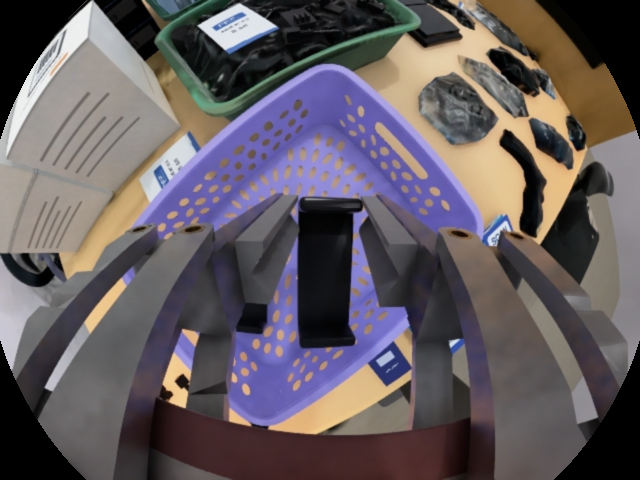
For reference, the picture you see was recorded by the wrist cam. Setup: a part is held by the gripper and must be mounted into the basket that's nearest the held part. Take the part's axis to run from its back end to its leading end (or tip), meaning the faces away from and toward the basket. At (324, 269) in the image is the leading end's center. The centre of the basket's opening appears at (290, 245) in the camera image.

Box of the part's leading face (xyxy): [297, 199, 352, 330]

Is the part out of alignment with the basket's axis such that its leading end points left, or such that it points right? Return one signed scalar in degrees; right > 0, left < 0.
-5

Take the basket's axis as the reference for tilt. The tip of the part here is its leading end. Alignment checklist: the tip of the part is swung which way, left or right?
left
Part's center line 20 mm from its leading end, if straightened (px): (326, 273)
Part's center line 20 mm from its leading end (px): (330, 278)
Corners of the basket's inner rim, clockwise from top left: (116, 258), (331, 63), (484, 228), (261, 426)
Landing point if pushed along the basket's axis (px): (323, 267)

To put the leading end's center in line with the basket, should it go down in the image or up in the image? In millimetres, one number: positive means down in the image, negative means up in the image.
-13.3

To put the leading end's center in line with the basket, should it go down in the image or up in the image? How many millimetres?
Up, 13.3 mm
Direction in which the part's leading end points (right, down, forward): [-0.12, -0.09, 0.99]
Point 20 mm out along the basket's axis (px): (286, 245)

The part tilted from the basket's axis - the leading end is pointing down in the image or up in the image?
Up

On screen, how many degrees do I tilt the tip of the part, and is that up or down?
7°, down
